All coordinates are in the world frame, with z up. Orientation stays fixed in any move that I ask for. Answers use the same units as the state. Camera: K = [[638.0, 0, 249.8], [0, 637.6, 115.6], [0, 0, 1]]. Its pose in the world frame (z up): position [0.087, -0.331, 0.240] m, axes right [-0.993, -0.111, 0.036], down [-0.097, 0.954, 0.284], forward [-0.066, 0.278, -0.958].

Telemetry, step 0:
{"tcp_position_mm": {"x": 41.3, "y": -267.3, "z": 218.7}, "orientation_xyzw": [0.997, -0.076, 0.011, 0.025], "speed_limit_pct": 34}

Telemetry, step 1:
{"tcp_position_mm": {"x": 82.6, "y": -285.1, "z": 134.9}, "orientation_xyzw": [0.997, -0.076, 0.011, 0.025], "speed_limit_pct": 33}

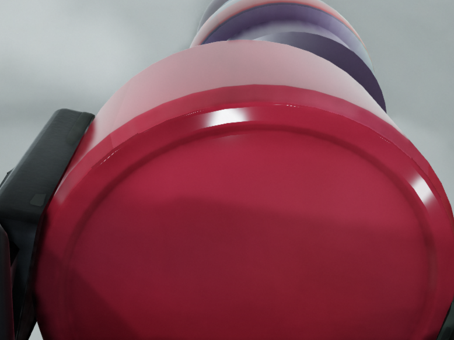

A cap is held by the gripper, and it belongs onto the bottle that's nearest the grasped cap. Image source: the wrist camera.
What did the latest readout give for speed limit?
33%
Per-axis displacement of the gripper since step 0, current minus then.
{"x": 41.3, "y": -17.8, "z": -83.8}
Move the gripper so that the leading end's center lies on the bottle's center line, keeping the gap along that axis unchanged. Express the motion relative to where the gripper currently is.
{"x": -11.6, "y": -1.0, "z": 0.0}
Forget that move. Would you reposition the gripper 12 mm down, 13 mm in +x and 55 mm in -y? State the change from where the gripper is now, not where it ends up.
{"x": 13.0, "y": -55.0, "z": -12.0}
